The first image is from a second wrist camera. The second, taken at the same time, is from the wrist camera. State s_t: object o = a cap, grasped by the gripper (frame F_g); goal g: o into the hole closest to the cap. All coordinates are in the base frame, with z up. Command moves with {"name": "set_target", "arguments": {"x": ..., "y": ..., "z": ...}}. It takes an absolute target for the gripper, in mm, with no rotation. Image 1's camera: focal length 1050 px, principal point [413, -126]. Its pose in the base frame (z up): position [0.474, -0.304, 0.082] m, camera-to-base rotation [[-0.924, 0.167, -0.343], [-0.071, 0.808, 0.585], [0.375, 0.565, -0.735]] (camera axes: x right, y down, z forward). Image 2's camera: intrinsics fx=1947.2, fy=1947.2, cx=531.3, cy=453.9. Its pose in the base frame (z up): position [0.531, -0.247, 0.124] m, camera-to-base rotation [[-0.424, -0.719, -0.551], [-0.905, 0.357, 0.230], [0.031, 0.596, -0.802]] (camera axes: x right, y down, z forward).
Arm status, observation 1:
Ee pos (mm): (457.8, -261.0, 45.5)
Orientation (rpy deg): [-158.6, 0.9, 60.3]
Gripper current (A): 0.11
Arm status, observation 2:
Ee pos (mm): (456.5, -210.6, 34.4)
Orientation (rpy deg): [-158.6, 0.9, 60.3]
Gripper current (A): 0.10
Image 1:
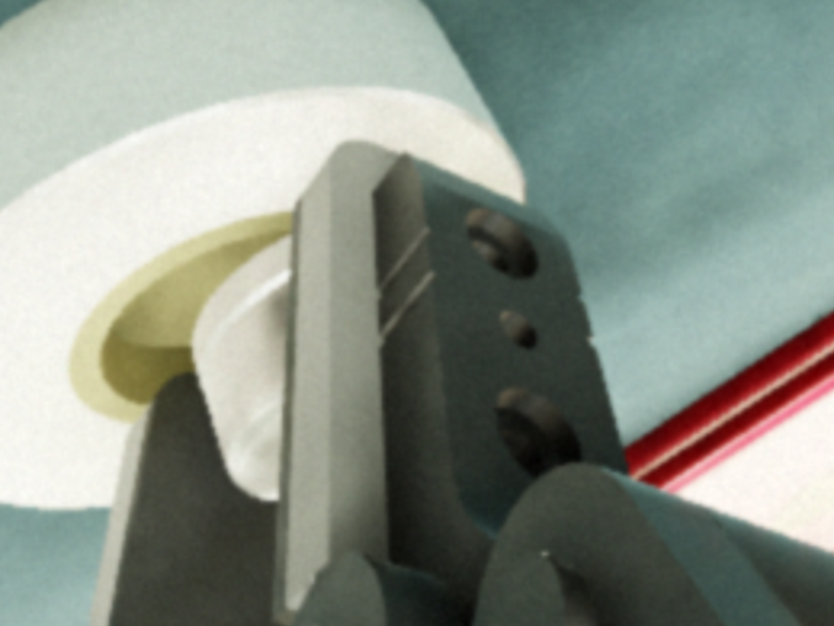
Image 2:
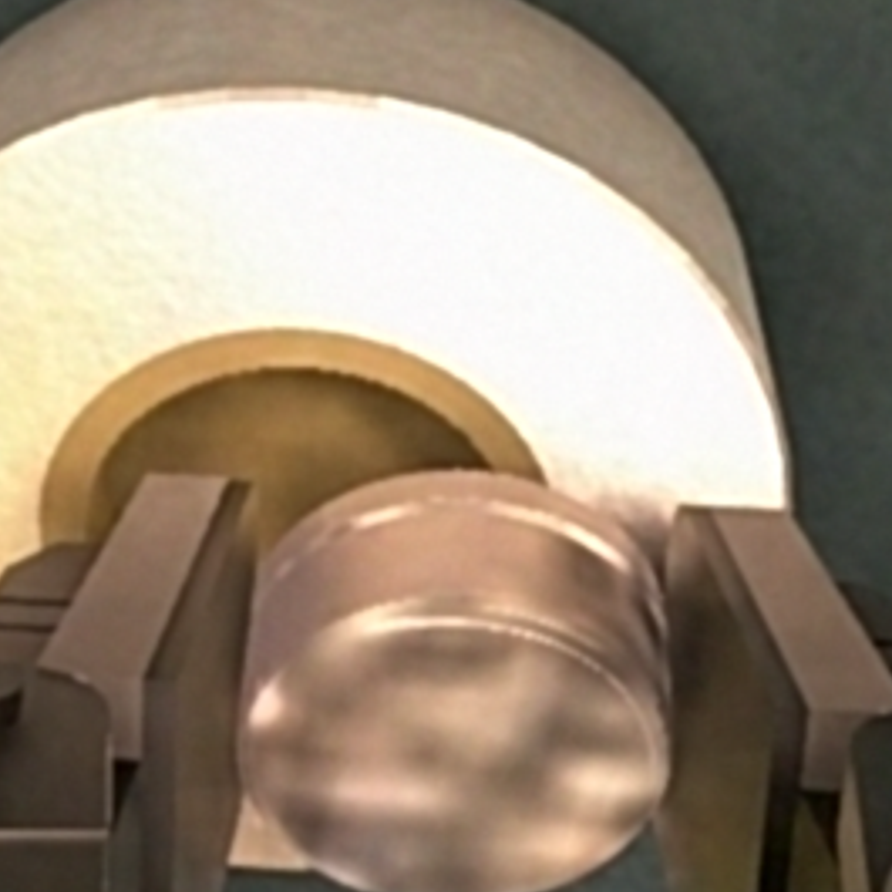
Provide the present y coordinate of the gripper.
-210.6

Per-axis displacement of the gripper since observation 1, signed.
(-1.3, 50.4, -11.1)
